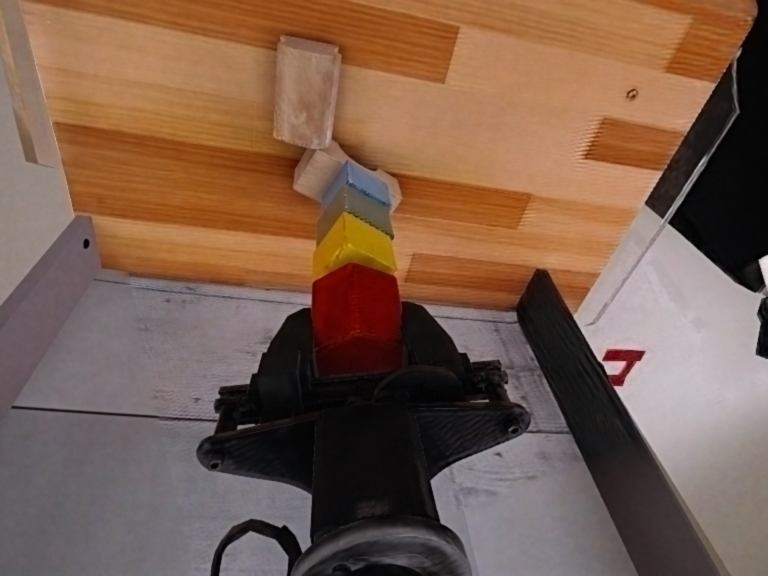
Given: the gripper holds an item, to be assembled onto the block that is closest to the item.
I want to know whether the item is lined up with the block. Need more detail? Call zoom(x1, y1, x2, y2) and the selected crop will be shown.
zoom(260, 210, 490, 440)
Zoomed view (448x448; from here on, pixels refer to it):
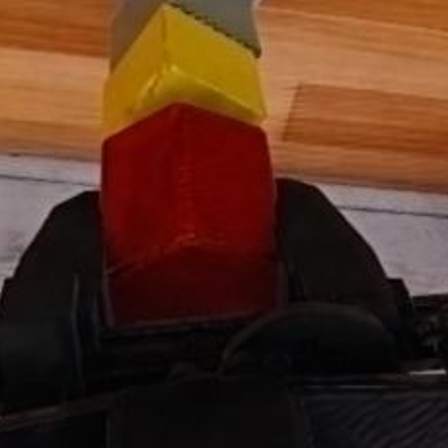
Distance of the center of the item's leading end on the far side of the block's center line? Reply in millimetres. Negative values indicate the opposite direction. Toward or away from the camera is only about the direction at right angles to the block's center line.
5.9
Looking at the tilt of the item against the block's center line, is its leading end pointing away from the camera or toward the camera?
toward
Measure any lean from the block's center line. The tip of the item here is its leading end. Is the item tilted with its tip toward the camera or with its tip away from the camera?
It's tilted 5° with its tip toward the camera.
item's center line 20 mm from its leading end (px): [191, 231]
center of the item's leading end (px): [186, 167]
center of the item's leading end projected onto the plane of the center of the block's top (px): [185, 154]
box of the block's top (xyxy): [100, 64, 268, 198]
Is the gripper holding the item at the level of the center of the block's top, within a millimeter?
no
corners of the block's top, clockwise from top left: [168, 64], [268, 117], [197, 198], [100, 153]
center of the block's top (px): [184, 135]
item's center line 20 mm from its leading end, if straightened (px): [191, 226]
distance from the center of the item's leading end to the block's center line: 5.9 mm
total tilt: 5°
